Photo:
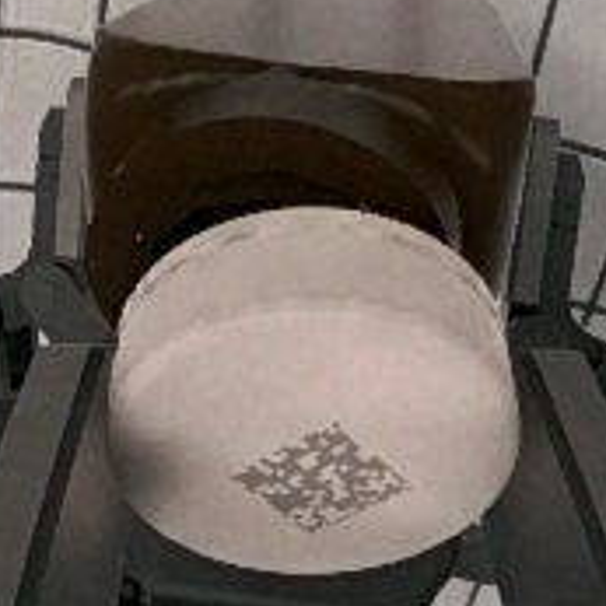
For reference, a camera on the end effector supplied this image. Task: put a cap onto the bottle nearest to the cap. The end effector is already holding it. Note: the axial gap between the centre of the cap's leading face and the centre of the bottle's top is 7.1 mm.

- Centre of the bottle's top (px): (262, 331)
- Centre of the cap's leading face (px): (311, 367)
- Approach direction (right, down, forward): [0.06, -0.57, 0.82]
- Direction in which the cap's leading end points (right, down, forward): [-0.05, -0.75, 0.66]
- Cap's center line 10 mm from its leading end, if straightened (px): (299, 425)
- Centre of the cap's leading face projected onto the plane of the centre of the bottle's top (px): (317, 332)

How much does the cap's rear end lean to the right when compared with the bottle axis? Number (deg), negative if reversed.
9

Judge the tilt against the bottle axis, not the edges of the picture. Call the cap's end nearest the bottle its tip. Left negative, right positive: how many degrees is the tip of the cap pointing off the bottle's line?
-9°

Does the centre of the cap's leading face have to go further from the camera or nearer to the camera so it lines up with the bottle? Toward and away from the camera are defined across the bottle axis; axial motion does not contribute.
Further

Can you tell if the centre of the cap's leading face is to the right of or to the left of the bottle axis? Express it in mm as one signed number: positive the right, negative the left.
6

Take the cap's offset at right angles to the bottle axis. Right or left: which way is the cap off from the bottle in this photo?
It's off to the right.

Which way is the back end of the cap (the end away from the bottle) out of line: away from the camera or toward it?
Away from the camera
